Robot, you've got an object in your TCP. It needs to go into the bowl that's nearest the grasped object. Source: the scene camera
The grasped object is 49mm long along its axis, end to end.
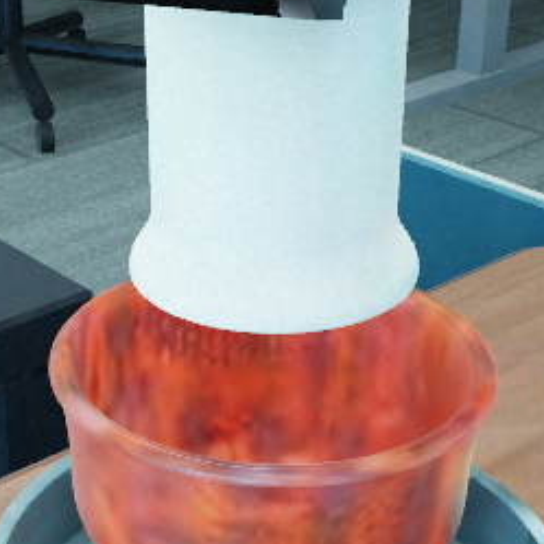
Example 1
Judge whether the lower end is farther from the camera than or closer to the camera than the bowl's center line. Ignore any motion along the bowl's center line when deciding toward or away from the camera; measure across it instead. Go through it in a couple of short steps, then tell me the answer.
Lower end at (272, 268), bowl at (270, 349)
Gap along the axis ≈ 10.0 mm
Pushed straight in, it lands at (269, 352)
Its miss has a component of 3.7 px closer to the camera
Scale that way ≈ 4.6 px/mm
Offset = 3.7 / 4.6 = 0.8 mm
Answer: closer

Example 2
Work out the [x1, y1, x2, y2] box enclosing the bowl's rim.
[71, 263, 474, 459]

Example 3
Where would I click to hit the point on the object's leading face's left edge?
(130, 265)

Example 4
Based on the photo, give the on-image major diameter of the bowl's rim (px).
403 px

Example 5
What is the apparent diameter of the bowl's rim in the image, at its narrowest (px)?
196 px

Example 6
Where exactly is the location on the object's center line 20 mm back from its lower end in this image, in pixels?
(274, 81)

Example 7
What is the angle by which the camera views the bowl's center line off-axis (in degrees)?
61°
